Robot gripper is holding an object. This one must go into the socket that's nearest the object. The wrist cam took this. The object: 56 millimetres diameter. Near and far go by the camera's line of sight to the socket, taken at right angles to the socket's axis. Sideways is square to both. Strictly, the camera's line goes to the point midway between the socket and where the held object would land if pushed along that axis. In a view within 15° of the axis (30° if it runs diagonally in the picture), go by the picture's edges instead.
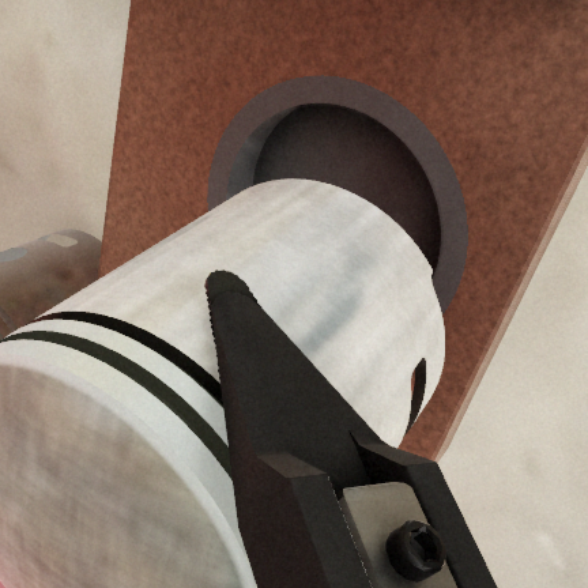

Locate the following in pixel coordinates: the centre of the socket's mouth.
(324, 225)
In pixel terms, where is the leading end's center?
(311, 314)
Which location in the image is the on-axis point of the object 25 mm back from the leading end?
(247, 376)
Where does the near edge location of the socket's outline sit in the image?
(417, 159)
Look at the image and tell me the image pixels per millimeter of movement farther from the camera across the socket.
3.5
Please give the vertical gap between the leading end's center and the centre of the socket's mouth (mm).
38
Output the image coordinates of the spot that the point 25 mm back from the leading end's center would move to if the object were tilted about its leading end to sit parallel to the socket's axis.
(242, 367)
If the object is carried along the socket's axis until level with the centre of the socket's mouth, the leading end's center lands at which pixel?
(389, 255)
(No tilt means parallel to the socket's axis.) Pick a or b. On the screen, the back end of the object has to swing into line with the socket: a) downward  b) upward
b
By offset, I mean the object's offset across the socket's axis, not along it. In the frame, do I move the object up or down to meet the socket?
up
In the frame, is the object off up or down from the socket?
down
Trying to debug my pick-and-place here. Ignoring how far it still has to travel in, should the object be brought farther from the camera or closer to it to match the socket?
Farther
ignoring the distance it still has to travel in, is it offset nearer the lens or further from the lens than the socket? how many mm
nearer the lens, 10 mm
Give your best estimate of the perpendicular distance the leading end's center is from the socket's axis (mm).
18
